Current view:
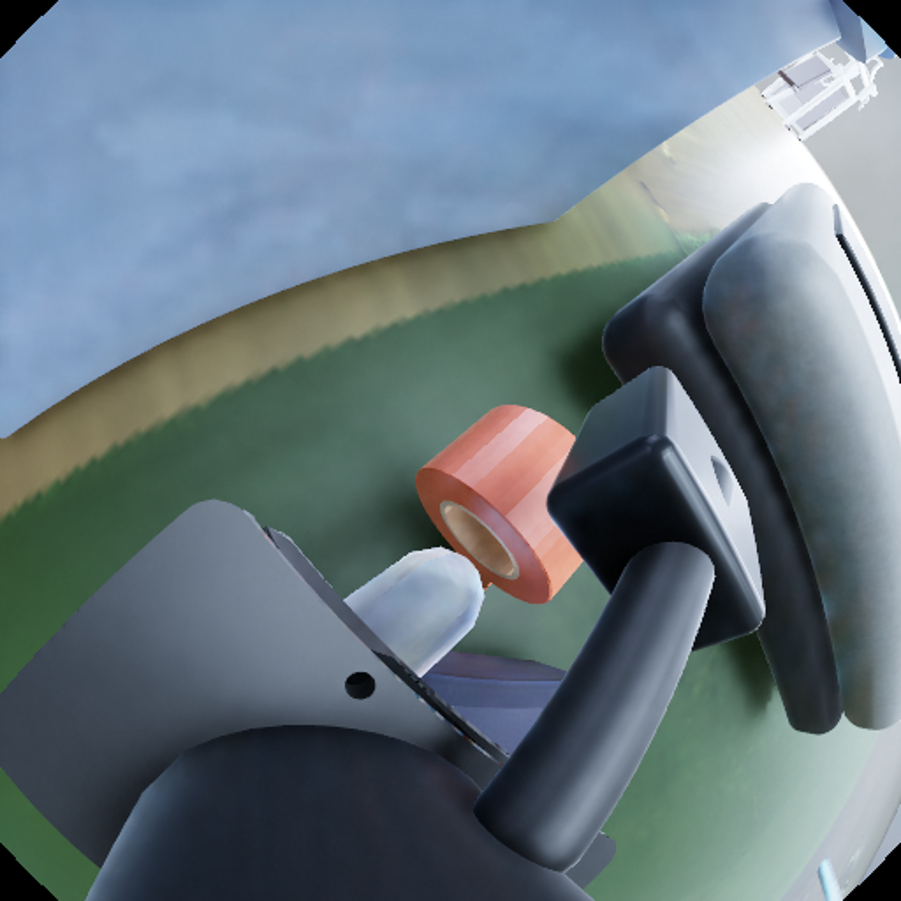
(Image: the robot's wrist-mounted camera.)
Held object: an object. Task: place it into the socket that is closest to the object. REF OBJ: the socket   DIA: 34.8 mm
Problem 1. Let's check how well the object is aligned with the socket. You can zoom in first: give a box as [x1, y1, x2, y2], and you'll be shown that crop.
[360, 500, 580, 720]
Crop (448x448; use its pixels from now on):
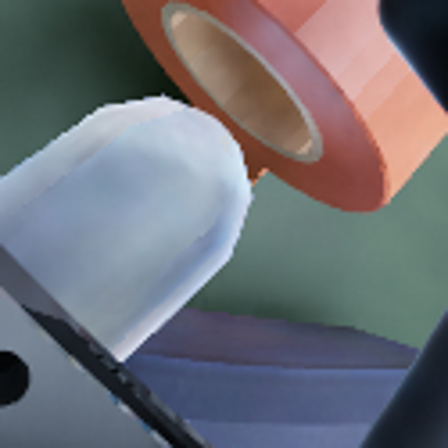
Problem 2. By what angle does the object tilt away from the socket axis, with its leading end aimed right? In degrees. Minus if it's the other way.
+4
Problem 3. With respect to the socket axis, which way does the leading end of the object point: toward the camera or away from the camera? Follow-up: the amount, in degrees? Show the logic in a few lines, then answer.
If it were straight, the object would be seen about 76° from end-on
It's seen about 77° from end-on
Its tail end leans 77 - 76 = 1° away from the camera, so its leading end points toward the camera
Answer: 1° toward
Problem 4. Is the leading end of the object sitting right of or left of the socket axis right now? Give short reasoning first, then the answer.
Leading end at [221, 134], socket at [238, 85]
Gap along the axis ≈ 9.5 mm
Pushed straight in, it lands at [258, 98]
Its miss has a component of 22.7 px right
Scale that way ≈ 5.49 px/mm
Offset = 22.7 / 5.49 = 4.1 mm
Answer: Right
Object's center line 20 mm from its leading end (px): [134, 207]
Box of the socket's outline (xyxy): [171, 13, 311, 153]
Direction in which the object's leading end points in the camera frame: [0.75, -0.55, 0.37]
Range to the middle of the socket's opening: 15.4 cm
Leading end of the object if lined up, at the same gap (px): [202, 120]
